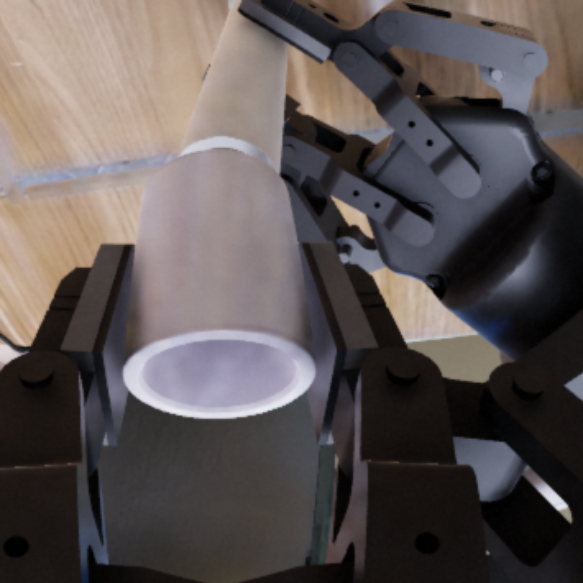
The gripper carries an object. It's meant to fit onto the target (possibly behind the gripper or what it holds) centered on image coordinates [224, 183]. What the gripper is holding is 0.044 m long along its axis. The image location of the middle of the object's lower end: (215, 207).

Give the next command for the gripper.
Swing the object's tail end 10 degrees left and 2 degrees toward the camera, pivoting on its leading end. Move the object 0.9 mm right and 2.8 mm away from the camera. Then slide it straight on.
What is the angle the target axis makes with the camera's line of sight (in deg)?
38 degrees
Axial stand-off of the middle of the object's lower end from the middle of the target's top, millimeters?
12.9 mm
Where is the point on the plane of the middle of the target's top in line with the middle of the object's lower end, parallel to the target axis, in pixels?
(222, 173)
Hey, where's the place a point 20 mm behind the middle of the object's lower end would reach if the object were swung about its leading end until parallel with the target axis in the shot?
(200, 270)
